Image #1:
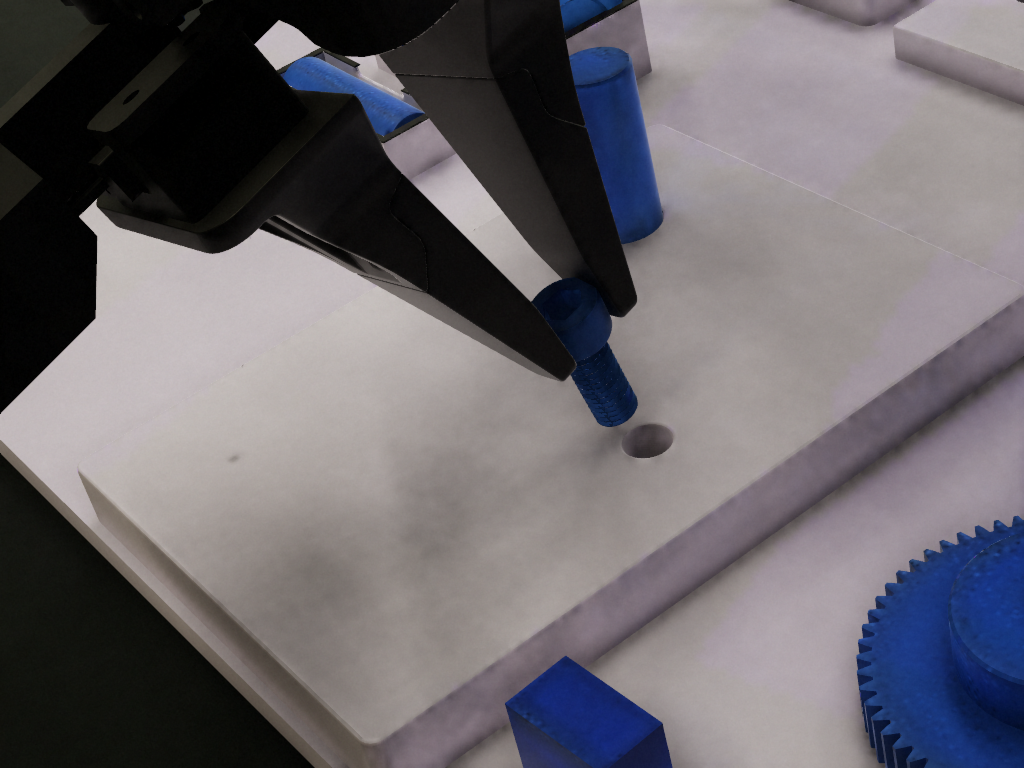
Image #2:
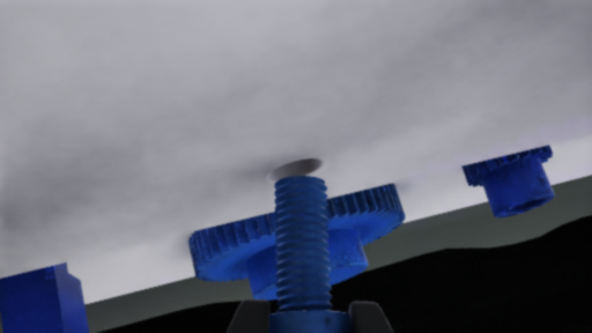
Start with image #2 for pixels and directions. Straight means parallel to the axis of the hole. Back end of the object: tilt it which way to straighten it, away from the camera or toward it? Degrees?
Away from the camera, 2.1°

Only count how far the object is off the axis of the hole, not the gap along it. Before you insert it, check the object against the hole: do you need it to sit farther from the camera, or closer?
Farther

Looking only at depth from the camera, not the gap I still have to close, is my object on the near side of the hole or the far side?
It's on the near side.

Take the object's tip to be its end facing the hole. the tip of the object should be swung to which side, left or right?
left

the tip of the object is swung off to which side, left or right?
right
